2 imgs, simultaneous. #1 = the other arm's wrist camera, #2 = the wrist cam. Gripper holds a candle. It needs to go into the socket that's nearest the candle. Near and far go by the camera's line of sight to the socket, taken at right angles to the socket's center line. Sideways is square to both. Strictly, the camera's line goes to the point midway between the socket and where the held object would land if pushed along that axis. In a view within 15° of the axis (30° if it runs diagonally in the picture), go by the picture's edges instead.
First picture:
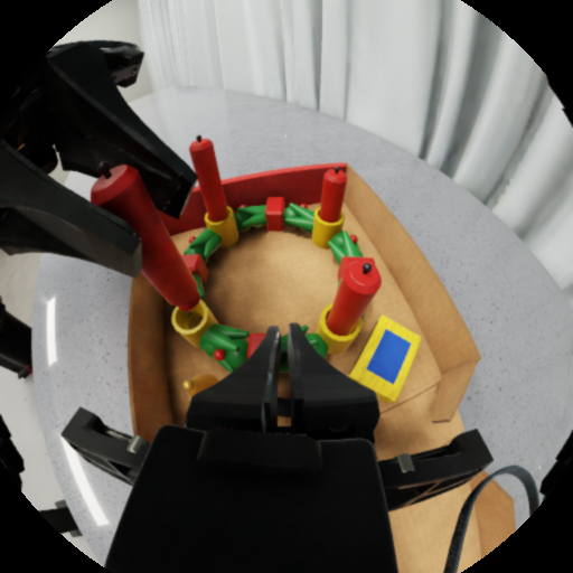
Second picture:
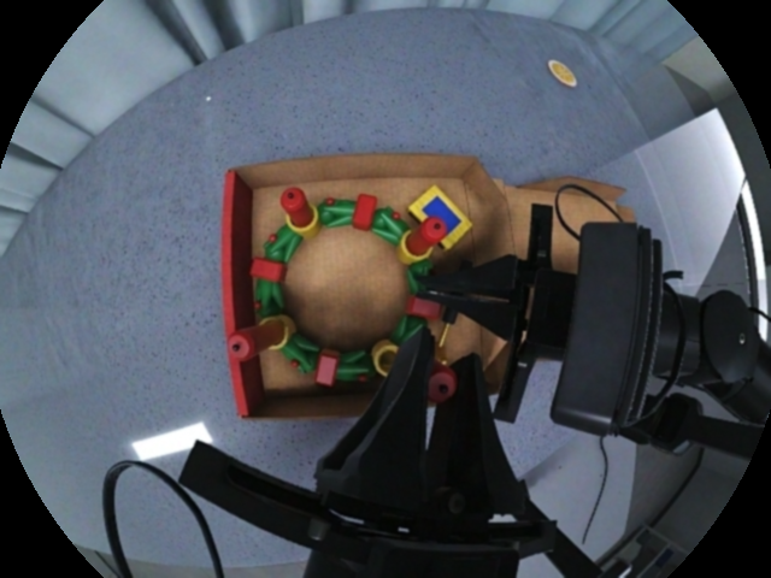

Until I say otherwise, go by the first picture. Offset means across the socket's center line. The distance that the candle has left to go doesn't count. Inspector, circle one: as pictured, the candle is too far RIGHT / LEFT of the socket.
Right

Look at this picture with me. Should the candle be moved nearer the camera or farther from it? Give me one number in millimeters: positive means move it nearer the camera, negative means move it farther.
-10.4 mm
